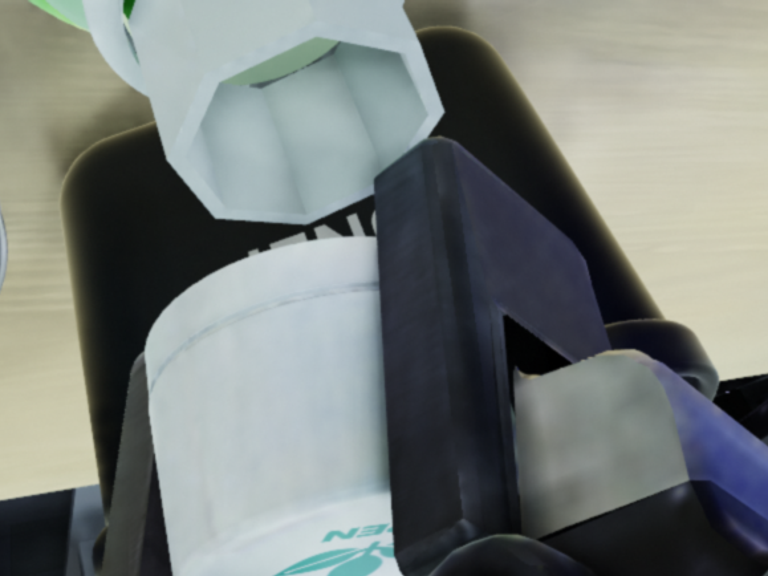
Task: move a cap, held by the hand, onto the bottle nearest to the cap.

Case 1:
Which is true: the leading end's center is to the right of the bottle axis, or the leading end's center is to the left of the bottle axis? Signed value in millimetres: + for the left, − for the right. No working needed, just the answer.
5.8
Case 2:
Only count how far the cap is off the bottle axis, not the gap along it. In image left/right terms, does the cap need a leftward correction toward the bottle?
No
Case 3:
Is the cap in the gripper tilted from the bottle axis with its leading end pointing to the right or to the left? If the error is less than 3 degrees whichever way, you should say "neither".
right
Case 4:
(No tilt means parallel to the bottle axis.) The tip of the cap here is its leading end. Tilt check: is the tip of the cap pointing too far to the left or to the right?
right
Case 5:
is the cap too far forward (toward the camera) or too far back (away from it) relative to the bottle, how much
too far back, 10.8 mm
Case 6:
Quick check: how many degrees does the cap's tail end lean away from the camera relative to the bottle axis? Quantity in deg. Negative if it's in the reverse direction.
1
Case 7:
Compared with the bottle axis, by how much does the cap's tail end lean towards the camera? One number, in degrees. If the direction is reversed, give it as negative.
-1
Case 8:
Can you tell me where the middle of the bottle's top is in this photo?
(311, 135)
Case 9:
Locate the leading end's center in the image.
(312, 334)
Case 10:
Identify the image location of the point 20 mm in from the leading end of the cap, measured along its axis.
(362, 549)
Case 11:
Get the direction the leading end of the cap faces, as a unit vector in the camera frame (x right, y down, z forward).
[-0.23, -0.84, 0.48]
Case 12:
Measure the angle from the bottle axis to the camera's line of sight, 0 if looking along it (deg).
49 degrees
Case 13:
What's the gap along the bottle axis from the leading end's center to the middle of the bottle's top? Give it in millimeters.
12.3 mm
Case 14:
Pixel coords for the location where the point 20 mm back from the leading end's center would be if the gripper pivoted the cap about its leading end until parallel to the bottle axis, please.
(383, 542)
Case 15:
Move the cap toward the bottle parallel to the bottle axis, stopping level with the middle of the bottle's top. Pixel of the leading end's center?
(276, 227)
